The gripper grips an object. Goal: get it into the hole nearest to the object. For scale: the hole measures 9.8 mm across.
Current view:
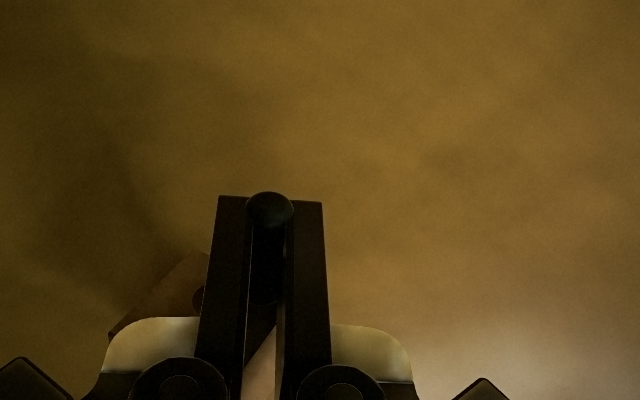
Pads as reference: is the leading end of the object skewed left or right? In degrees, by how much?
0 deg
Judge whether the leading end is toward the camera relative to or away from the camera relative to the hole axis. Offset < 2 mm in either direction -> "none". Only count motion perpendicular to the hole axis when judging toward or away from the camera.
none
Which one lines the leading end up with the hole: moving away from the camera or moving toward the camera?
toward
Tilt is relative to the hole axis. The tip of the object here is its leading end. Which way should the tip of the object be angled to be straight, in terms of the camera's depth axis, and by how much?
Toward the camera, 3°
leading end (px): (261, 292)
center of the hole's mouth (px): (216, 300)
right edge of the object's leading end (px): (283, 293)
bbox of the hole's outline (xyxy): [192, 282, 241, 319]
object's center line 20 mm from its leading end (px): (268, 221)
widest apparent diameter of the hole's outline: 49 px
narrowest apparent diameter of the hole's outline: 37 px
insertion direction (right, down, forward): [-0.13, 0.77, 0.62]
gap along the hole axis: 1 mm
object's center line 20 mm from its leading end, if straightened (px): (268, 218)
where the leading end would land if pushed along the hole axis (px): (261, 296)
